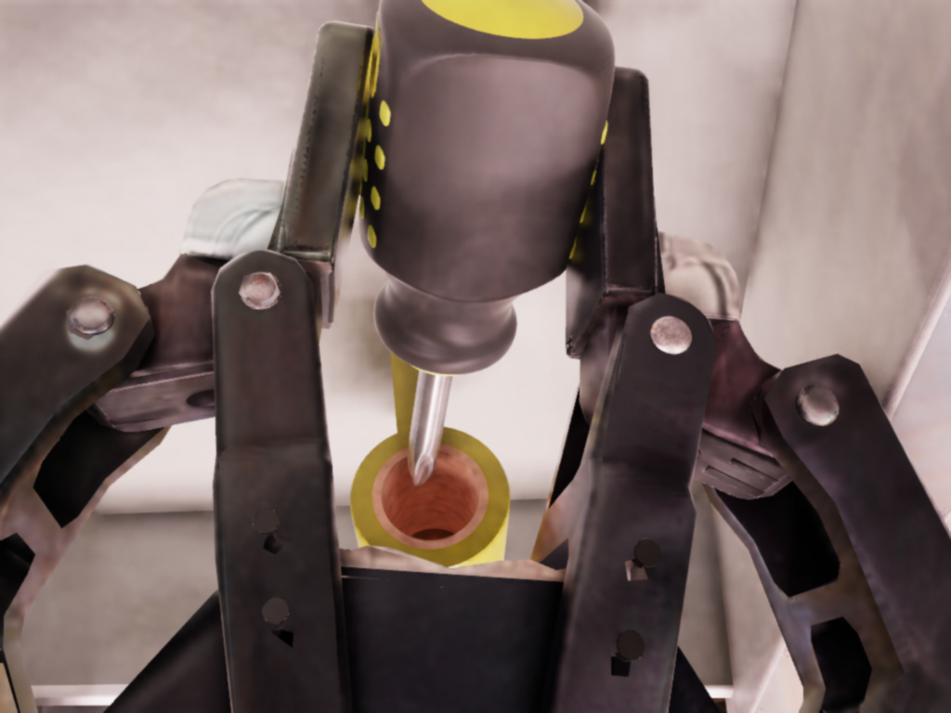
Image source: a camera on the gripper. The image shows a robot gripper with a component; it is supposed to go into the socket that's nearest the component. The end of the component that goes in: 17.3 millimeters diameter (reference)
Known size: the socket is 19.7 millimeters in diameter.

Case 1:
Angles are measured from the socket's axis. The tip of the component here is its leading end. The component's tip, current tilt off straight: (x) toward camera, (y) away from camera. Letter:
x
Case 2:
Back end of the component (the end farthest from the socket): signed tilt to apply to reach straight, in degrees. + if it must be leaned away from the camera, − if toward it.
-12°
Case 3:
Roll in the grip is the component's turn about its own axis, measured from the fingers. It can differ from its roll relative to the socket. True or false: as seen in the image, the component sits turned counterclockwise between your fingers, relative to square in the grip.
True
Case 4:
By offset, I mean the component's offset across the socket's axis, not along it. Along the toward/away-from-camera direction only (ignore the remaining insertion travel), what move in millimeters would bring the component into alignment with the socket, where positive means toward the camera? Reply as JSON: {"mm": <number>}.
{"mm": 2}
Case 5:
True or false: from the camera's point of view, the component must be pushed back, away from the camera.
False
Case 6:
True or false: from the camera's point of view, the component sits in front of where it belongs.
False
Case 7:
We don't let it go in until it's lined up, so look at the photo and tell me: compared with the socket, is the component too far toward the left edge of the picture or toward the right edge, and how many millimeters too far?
Toward the left edge, 2 mm
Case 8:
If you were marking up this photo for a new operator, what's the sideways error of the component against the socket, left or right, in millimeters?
Left, 2 mm
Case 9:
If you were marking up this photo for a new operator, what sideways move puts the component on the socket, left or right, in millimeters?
Right, 2 mm
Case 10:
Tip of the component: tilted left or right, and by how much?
Left by 9°
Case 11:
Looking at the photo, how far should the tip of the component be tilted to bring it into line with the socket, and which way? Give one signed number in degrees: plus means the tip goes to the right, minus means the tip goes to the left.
9°
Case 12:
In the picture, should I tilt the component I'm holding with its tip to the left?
No
